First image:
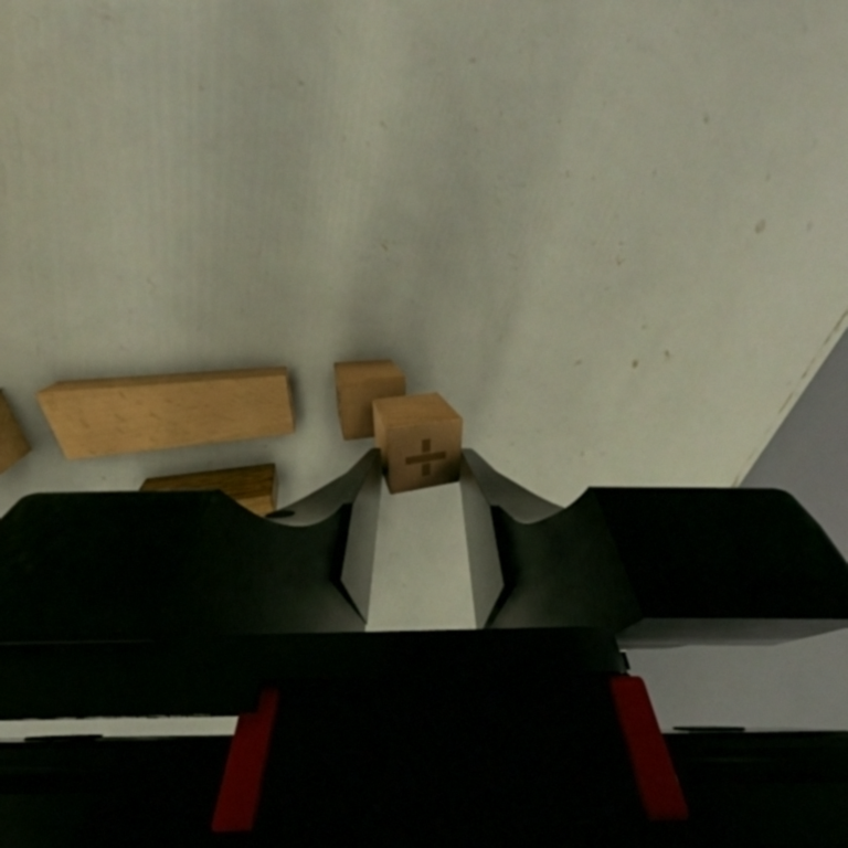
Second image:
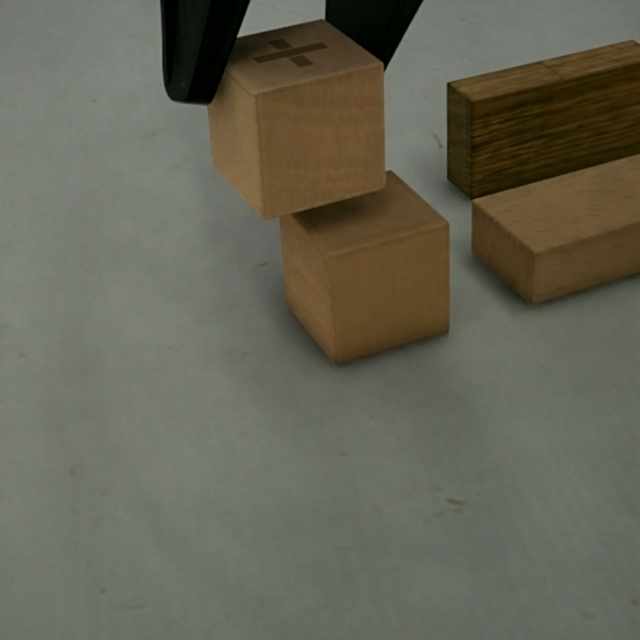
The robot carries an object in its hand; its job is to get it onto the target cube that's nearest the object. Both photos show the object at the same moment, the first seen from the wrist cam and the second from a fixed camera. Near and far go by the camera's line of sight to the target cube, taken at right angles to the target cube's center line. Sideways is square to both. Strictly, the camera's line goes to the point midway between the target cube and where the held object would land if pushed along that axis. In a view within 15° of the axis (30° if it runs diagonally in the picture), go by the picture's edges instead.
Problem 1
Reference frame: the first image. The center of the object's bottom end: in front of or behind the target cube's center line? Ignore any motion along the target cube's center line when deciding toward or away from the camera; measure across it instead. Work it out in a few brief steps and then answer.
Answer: The first image: leading end at [406, 425], target cube at [374, 409]
The second image: leading end at [297, 178], target cube at [361, 209]
Let g be the gap along the axis, d the offset away from the first image's camera, and s the offset to the right in the first image
s ≈ 9.3 mm
In the first image it looks 12.7 mm out along the axis: 0.43 g + 0.9 d - 0.06 s = 12.7
In the second image it looks 7.6 mm out along the axis: 0.88 g + 0.32 d - 0.36 s = 7.6
Solving: g = 8.6 mm, d = 10.6 mm
=> behind
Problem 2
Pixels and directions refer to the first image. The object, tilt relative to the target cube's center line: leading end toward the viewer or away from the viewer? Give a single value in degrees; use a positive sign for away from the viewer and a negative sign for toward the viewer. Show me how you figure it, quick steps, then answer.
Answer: Leading end at [406, 425]
30 mm back along its center line: [426, 457]
If it were straight, that would be at [426, 458]
The difference has a component of 0.7 px toward the viewer
At about 2.1 px/mm, that's 0.7 / 2.1 = 0.3 mm
Its rear end leans asin(0.3 / 30) = 1° that way, so its leading end points away from the viewer
=> 1
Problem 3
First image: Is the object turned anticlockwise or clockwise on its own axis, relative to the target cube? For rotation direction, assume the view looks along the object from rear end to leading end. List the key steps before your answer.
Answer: Across its leading end, its midline runs from [374, 429] to [437, 421]
Matched to the target cube, that would run from [374, 428] to [437, 421]
So it's rolled about 2° anticlockwise
=> anticlockwise
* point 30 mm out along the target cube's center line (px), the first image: [388, 439]
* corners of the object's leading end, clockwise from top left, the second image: [211, 167], [328, 137], [387, 189], [263, 223]
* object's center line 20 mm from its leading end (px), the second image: [293, 96]
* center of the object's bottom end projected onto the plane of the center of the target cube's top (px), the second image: [300, 212]
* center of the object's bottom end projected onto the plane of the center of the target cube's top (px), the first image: [401, 417]
